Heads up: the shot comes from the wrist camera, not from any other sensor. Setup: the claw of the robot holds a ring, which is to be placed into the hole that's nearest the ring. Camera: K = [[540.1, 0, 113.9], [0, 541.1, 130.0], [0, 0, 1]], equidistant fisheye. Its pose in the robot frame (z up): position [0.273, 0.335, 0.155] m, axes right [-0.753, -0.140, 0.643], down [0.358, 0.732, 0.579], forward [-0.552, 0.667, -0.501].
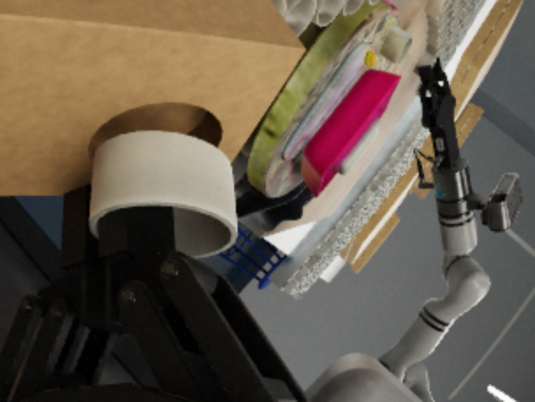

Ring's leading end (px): (164, 166)
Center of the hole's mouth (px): (157, 144)
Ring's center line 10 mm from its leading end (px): (164, 203)
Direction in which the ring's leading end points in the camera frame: [0.04, -0.80, 0.60]
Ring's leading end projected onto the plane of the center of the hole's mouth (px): (157, 149)

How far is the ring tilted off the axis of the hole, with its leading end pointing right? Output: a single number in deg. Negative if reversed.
16.4

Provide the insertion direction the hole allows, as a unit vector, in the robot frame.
[-0.43, -0.09, -0.90]

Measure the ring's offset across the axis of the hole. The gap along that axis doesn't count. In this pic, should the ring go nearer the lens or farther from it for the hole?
Nearer

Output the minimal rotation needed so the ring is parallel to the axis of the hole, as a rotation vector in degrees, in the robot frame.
[6, -15, -2]

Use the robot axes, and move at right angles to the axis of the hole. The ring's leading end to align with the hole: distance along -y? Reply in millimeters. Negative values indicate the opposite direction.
1.8

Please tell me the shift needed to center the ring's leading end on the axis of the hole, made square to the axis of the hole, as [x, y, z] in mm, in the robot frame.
[0.4, -1.8, 0.0]
